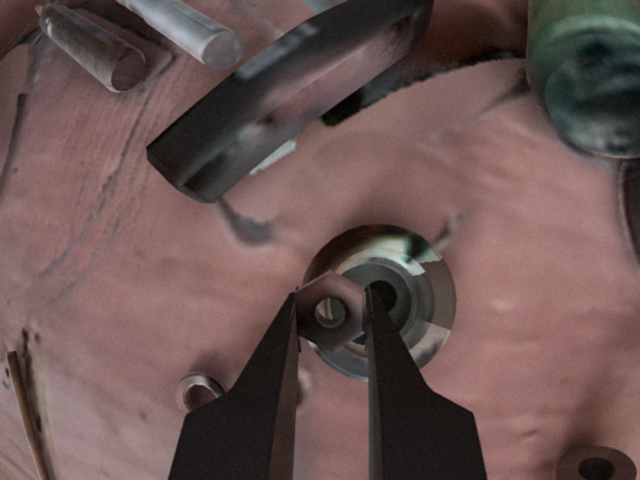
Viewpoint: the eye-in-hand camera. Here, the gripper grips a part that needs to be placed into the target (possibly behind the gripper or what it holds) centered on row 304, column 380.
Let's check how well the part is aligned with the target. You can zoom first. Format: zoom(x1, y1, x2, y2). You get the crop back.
zoom(100, 110, 470, 480)
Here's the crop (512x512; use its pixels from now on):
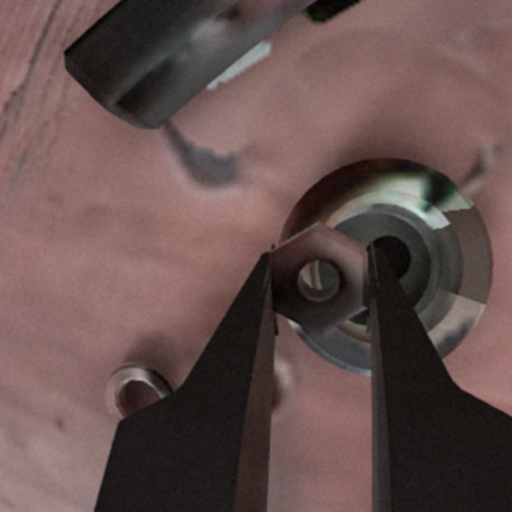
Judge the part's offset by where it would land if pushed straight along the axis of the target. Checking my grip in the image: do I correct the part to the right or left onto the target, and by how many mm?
Right, 11 mm
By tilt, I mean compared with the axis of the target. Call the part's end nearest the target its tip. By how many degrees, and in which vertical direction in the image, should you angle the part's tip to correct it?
7° down
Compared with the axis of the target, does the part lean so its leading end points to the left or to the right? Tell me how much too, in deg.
0°
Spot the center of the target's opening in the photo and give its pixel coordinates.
(388, 268)
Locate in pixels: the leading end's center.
(320, 270)
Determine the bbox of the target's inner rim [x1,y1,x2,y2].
[312, 192, 462, 343]
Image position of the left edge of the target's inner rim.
(312, 269)
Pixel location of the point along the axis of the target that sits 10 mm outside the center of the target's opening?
(396, 271)
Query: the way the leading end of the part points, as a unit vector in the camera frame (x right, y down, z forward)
[0.06, 0.03, 1.00]
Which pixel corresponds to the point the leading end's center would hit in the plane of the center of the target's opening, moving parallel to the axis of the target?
(320, 269)
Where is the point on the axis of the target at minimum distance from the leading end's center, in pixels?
(390, 269)
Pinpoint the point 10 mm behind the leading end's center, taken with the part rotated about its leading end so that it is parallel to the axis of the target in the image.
(317, 274)
